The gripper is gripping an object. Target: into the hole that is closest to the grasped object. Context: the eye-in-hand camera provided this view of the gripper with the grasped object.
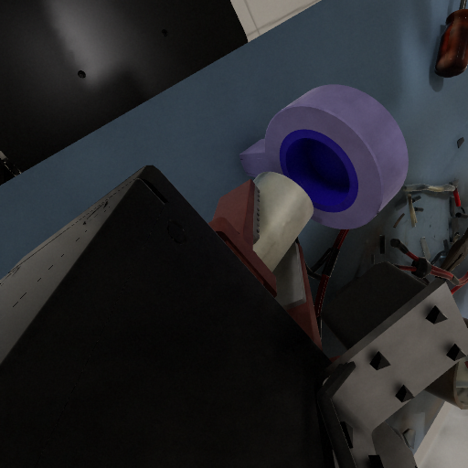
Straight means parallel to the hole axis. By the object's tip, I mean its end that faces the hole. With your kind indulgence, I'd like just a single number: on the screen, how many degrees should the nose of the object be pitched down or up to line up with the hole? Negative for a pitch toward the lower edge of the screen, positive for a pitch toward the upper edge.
-11°
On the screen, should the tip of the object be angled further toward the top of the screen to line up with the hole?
No
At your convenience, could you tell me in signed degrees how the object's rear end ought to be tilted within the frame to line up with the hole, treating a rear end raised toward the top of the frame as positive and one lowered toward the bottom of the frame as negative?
+11°
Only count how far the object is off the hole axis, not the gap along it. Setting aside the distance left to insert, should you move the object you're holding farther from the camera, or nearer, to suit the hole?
Nearer
